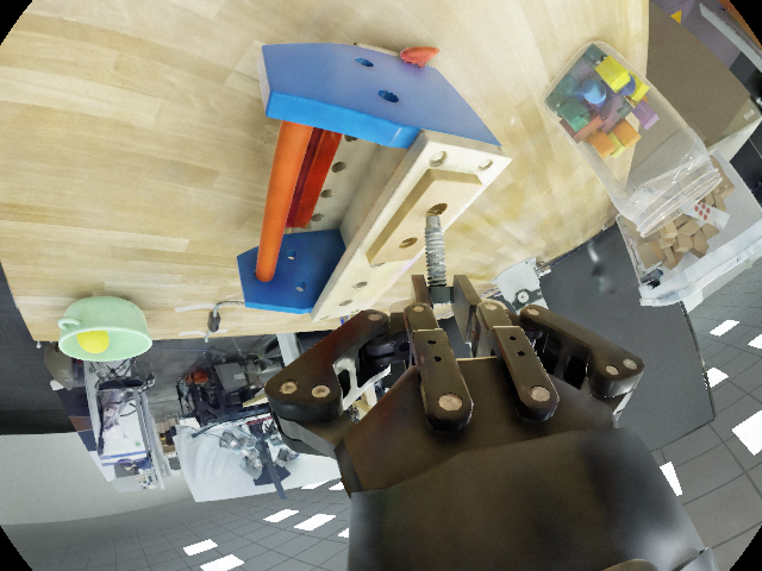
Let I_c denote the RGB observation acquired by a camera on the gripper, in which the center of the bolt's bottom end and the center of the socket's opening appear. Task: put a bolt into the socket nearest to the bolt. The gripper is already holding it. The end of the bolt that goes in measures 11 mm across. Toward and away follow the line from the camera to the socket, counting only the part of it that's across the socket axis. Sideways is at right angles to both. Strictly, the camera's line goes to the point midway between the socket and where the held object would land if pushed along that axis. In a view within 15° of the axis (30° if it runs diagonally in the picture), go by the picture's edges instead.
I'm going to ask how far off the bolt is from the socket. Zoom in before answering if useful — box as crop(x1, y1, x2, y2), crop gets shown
crop(380, 180, 500, 300)
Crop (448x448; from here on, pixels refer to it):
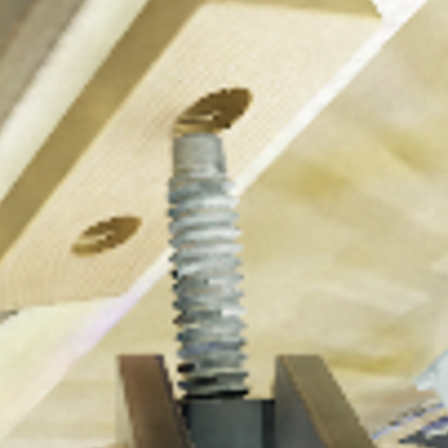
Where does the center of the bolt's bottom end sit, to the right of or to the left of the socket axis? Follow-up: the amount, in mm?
Left, 4 mm
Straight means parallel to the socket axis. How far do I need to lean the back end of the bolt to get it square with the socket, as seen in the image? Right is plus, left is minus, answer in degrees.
21°
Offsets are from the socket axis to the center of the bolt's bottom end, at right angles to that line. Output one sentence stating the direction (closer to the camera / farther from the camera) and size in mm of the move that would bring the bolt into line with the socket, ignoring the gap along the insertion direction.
Move it 2 mm farther from the camera.
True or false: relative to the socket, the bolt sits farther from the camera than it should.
False
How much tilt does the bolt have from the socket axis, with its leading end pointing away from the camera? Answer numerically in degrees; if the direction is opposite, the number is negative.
-6
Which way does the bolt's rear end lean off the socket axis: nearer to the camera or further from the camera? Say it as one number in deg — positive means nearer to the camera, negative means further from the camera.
-6
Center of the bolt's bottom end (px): (196, 139)
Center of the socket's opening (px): (214, 113)
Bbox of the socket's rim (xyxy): [176, 87, 253, 138]
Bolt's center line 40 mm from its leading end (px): (214, 392)
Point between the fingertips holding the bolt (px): (216, 413)
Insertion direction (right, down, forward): [-0.34, -0.89, 0.31]
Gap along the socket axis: 4 mm
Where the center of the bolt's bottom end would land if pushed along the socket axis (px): (186, 120)
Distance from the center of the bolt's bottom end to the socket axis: 5 mm
